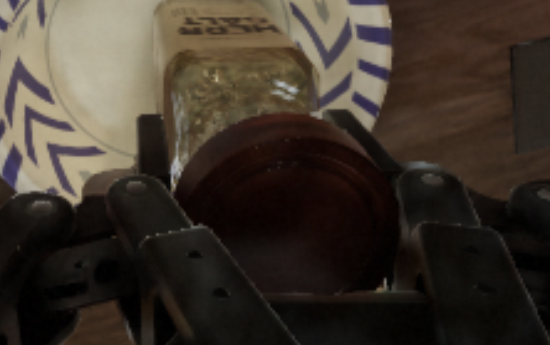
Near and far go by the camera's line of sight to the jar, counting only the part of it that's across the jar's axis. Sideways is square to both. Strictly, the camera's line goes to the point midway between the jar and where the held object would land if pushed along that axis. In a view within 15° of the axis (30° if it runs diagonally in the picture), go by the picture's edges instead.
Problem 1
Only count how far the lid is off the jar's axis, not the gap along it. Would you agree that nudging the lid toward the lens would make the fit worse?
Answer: Yes
